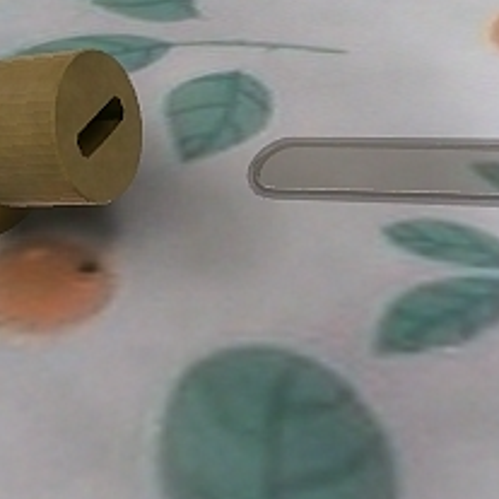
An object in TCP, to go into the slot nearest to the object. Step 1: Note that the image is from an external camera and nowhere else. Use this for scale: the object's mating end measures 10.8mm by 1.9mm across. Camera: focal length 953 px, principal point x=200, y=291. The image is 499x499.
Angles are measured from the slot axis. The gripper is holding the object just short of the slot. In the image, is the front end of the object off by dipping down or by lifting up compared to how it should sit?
up

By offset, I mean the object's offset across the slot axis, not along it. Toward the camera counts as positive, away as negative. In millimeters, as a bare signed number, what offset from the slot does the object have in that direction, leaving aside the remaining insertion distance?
5

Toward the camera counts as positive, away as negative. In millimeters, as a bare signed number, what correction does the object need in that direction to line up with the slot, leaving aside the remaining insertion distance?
-5

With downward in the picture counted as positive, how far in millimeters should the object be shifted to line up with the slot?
-6 mm

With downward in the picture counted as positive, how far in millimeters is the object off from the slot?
+6 mm

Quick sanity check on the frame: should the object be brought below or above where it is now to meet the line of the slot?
Above

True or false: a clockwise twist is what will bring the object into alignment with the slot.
True

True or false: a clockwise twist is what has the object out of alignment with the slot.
False

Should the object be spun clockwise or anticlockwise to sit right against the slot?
clockwise

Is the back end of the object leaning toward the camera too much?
No

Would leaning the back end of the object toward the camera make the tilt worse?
No

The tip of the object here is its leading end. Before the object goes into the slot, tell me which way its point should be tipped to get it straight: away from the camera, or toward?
Away
